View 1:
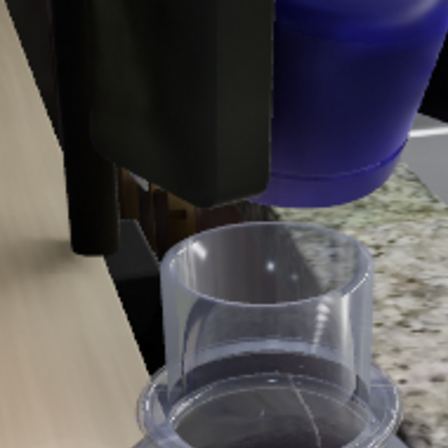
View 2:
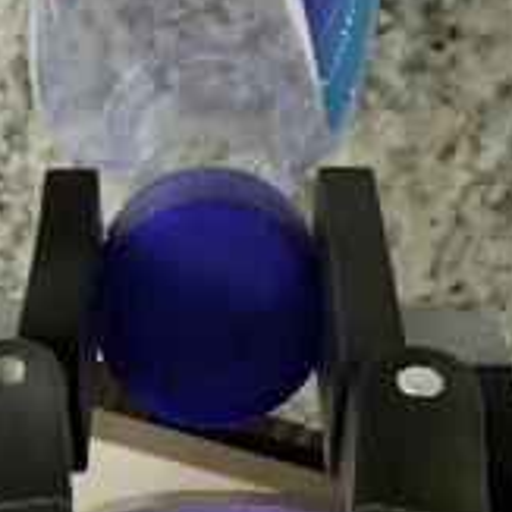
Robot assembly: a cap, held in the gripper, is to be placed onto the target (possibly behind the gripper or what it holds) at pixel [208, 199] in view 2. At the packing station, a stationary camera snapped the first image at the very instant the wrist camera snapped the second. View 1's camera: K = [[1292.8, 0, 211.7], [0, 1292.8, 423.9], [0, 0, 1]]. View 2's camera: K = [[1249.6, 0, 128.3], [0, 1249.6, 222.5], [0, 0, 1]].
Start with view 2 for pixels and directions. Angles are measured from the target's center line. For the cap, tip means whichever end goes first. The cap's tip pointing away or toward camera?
away

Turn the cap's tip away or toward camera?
toward
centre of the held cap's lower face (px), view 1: [266, 117]
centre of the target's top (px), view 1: [266, 262]
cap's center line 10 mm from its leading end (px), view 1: [289, 40]
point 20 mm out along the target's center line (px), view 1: [264, 95]
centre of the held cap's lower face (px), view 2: [209, 272]
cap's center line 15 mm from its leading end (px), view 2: [210, 305]
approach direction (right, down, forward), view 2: [0.03, -0.60, 0.80]
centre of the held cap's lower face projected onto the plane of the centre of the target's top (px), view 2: [206, 200]
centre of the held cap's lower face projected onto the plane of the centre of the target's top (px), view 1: [268, 261]
